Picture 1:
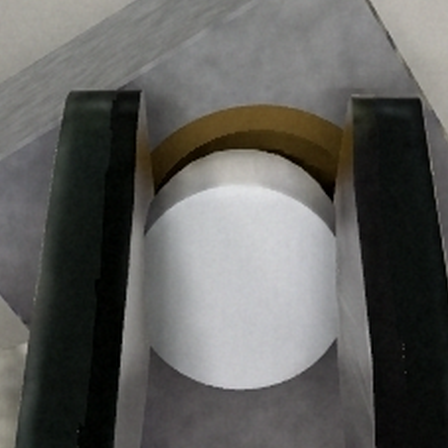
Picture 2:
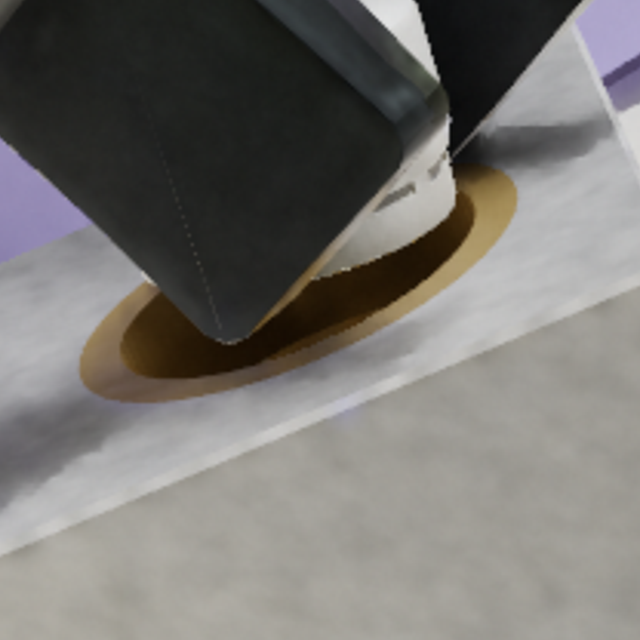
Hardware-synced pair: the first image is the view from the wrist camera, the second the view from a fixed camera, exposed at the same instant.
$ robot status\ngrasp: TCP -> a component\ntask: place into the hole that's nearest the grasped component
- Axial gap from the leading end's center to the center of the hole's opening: 2.5 mm
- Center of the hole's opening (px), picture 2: [296, 280]
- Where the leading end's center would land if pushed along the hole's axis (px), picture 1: [240, 230]
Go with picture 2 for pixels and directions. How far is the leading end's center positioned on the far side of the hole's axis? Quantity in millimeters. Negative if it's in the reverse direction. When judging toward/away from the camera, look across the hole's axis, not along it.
+1.2
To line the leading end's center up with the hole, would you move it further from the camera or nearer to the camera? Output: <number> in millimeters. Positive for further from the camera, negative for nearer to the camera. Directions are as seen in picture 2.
-1.2
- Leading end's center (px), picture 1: [242, 240]
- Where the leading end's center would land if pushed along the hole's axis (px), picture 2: [313, 266]
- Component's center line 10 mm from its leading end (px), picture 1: [240, 276]
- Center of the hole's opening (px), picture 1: [256, 233]
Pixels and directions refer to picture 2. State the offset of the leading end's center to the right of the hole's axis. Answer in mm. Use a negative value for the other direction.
+1.3
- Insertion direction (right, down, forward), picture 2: [0.41, 0.85, 0.32]
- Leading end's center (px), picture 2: [298, 233]
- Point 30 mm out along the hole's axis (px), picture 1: [293, 397]
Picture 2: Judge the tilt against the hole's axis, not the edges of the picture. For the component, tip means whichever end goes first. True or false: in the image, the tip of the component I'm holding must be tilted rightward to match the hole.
True
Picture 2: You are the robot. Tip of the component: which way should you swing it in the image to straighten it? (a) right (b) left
a
